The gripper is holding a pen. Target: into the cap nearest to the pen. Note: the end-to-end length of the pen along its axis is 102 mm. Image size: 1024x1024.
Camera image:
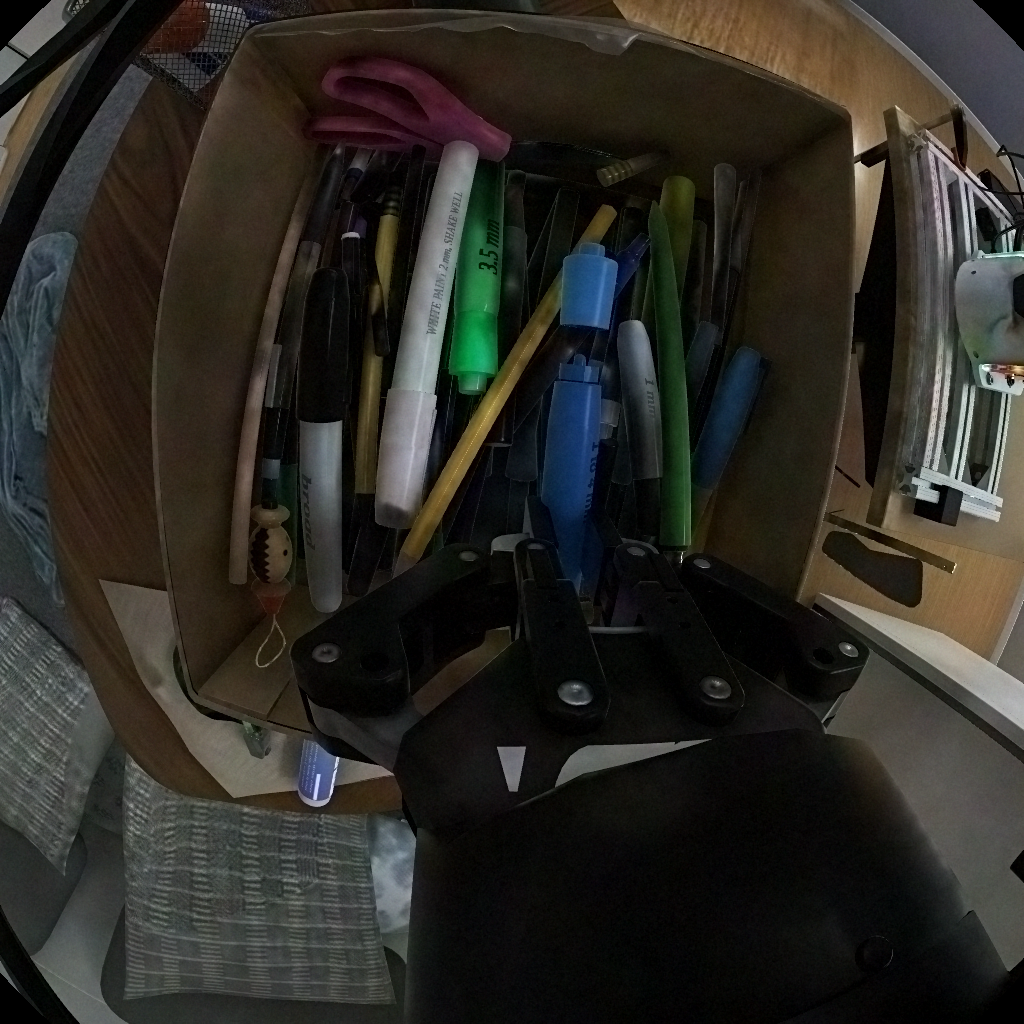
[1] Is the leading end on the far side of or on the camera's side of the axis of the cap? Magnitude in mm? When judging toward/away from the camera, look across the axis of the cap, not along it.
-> Unclear from this view: probably between 11 mm to the camera's side and 10 mm to the far side. A closer look or another angle would help.
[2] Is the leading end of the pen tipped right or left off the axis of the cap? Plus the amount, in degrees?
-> Left, 1°
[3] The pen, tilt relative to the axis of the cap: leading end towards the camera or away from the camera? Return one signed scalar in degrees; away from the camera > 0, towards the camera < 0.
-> +1
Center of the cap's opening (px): (584, 327)
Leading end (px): (580, 354)
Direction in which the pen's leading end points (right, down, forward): [0.07, -0.95, -0.32]
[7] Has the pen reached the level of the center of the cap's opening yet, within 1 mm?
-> No
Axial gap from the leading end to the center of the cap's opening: 9 mm
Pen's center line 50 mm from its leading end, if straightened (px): (563, 498)
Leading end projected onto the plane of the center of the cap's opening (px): (583, 327)
